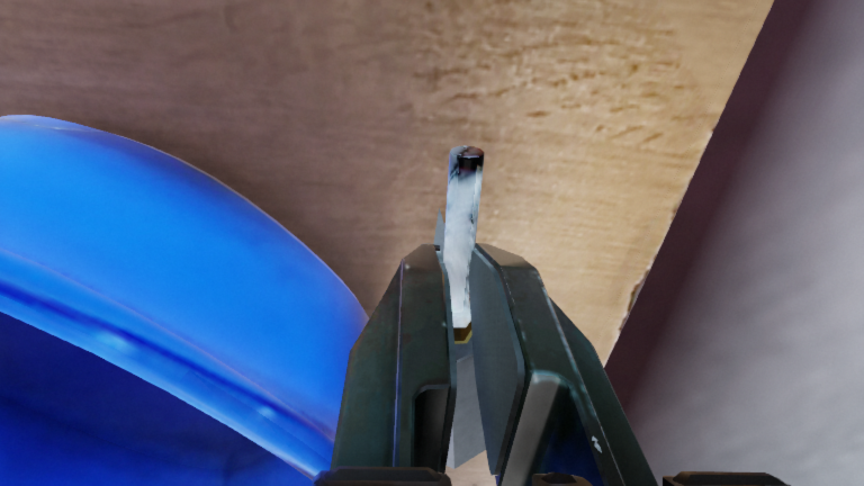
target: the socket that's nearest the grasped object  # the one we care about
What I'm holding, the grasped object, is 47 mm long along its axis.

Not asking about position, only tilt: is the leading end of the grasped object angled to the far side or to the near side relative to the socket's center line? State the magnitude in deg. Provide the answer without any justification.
1° to the far side

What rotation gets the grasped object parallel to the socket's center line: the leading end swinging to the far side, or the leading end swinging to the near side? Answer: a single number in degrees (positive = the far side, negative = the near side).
-1

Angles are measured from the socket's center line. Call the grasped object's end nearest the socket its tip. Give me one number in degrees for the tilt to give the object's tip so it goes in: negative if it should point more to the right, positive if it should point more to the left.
-5°

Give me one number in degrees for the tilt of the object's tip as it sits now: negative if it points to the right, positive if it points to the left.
+5°

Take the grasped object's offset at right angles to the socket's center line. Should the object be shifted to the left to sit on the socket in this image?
Yes

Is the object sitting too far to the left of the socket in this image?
No

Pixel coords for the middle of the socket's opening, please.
[448, 323]

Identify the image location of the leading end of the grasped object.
[453, 315]

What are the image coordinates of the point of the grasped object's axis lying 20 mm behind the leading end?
[458, 254]

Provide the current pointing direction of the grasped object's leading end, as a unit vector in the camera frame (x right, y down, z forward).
[-0.04, 0.85, 0.53]

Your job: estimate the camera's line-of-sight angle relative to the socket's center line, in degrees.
49

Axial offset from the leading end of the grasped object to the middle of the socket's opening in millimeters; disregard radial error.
2.4 mm

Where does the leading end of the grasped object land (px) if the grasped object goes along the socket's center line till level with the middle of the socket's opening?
[453, 322]

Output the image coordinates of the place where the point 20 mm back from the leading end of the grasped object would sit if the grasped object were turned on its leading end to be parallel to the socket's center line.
[452, 252]
